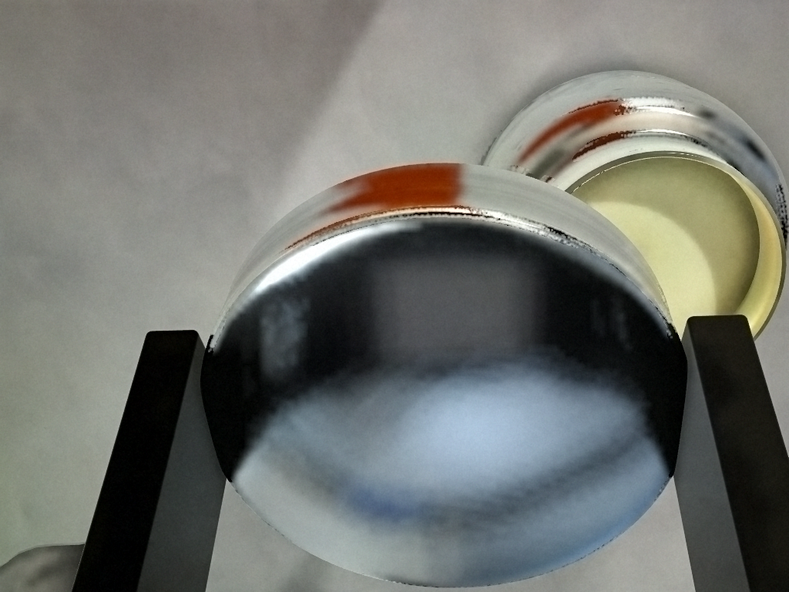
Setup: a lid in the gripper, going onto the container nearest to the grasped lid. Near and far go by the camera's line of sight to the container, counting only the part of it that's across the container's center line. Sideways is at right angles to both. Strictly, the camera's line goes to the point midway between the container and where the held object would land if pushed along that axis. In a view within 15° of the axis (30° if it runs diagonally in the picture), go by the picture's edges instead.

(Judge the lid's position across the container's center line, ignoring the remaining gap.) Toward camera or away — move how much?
29 mm away from the camera.
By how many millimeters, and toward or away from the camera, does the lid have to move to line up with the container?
29 mm away from the camera.
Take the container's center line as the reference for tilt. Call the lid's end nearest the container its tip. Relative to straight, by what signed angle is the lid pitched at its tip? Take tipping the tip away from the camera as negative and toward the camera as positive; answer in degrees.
+10°
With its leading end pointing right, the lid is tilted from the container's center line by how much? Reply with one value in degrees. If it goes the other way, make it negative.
3
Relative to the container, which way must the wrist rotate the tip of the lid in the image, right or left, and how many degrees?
Left, 3 degrees
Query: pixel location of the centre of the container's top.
[652, 278]
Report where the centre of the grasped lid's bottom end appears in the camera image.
[442, 369]
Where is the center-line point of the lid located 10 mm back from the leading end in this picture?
[440, 415]
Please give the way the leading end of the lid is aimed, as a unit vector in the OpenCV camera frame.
[0.07, -0.53, 0.84]
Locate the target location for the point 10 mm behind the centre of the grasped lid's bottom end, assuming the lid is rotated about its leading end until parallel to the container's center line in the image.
[440, 404]
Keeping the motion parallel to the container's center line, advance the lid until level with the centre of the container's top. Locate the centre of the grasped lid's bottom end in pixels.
[449, 220]
